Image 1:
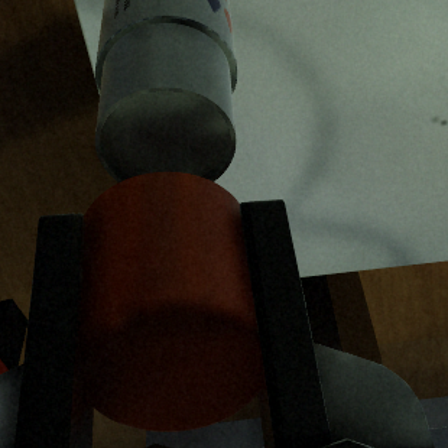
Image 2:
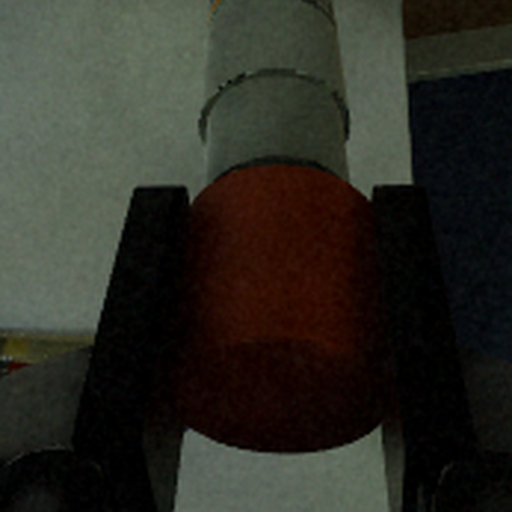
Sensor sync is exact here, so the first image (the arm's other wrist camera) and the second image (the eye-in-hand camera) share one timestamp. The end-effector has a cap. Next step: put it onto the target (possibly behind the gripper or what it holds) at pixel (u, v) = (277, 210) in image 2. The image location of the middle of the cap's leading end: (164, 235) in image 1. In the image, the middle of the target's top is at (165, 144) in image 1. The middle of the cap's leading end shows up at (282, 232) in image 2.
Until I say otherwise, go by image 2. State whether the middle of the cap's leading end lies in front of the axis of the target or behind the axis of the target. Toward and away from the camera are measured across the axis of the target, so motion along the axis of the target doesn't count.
In front

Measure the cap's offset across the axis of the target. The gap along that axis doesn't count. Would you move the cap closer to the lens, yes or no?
No

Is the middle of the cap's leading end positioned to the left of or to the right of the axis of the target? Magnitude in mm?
Right, 0.6 mm

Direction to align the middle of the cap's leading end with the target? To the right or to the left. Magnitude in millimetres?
Left, 0.6 mm
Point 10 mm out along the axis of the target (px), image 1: (165, 186)
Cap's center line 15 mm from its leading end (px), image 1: (168, 311)
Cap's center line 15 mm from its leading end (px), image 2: (279, 326)
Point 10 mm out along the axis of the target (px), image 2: (279, 260)
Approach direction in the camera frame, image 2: [0.01, -0.63, 0.78]
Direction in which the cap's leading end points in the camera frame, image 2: [0.06, -0.65, 0.76]
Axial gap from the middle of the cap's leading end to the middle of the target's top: 12.1 mm
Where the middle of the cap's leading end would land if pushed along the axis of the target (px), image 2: (279, 170)
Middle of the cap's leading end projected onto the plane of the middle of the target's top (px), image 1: (164, 183)
